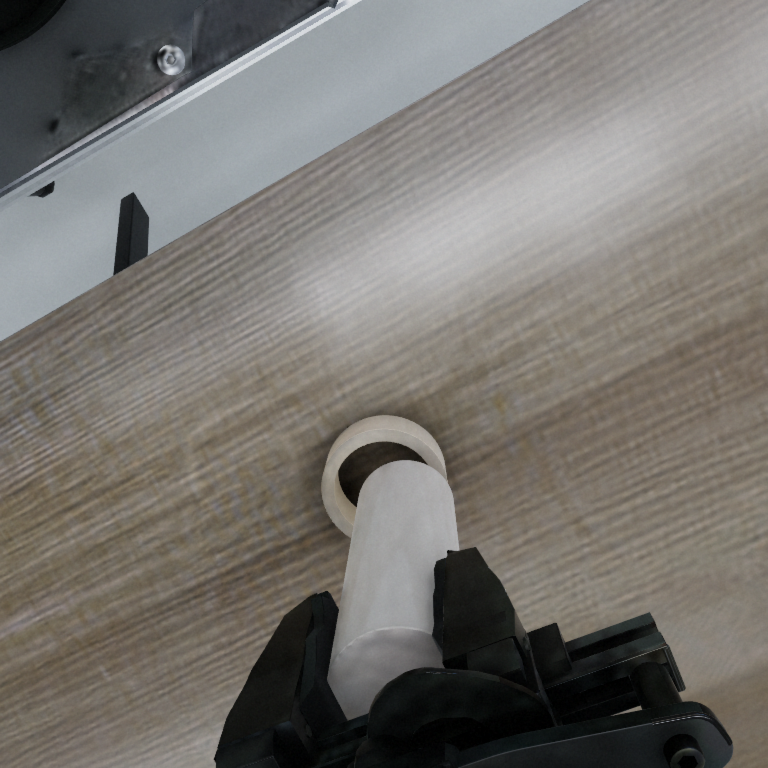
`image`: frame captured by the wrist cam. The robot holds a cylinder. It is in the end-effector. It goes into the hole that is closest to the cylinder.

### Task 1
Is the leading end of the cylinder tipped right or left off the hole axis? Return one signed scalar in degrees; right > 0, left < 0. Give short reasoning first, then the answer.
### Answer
Leading end at [405, 504]
50 mm back along its center line: [403, 586]
If it were straight, that would be at [406, 583]
The difference has a component of 3.0 px left
At about 4.03 px/mm, that's 3.0 / 4.03 = 0.7 mm
Its back end leans asin(0.7 / 50) = 1° that way, so its leading end points right
=> 1
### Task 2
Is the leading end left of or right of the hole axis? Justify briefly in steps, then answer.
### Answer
Leading end at [405, 504], hole at [384, 489]
Gap along the axis ≈ 12.5 mm
Pushed straight in, it lands at [405, 489]
Its miss has a component of 21.2 px right
Scale that way ≈ 3.1 px/mm
Offset = 21.2 / 3.1 = 6.8 mm
=> right
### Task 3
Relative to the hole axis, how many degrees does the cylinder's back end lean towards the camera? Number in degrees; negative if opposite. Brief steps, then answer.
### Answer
Leading end at [405, 504]
50 mm back along its center line: [403, 586]
If it were straight, that would be at [406, 583]
The difference has a component of 3.5 px farther from the camera
At about 3.66 px/mm, that's 3.5 / 3.66 = 1.0 mm
Its back end leans asin(1.0 / 50) = 1° that way, so its leading end points closer to the camera
=> -1
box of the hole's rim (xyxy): [334, 441, 434, 536]
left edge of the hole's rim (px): [334, 488]
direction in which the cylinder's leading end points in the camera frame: [0.04, -0.26, 0.96]
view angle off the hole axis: 22°
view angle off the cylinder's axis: 24°
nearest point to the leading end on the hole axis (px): [383, 504]
